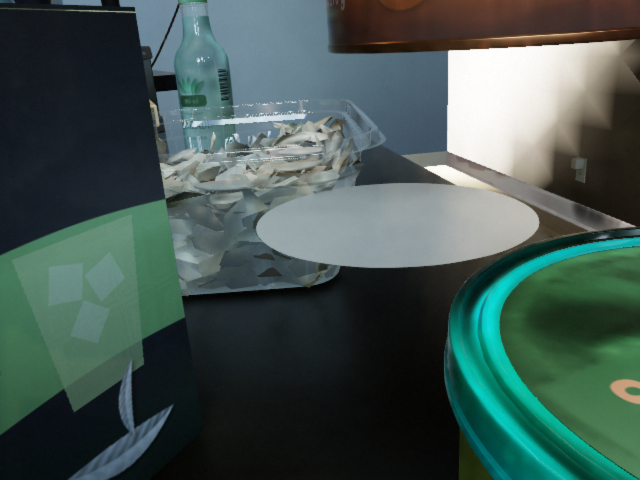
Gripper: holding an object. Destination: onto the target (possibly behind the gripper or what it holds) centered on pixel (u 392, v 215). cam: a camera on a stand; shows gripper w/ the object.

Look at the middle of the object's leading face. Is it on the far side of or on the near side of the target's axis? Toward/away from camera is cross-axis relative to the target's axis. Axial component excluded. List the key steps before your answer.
Bottom at (494, 42), target at (392, 215)
Gap along the axis ≈ 41.1 mm
Pushed straight on, it lands at (489, 199)
Its miss has a component of 15.3 px to the far side
Scale that way ≈ 1.04 px/mm
Offset = 15.3 / 1.04 = 14.7 mm
Final answer: far side

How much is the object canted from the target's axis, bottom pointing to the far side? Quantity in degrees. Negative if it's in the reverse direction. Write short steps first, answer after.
If it were straight, the object would be seen about 89° from end-on
It's seen about 88° from end-on
Its top leans 89 - 88 = 1° to the near side, so its bottom points to the far side
Final answer: 1

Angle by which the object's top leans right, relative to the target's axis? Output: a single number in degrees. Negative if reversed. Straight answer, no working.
1
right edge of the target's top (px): (538, 214)
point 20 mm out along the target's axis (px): (391, 138)
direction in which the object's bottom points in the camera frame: [0.06, 0.94, 0.35]
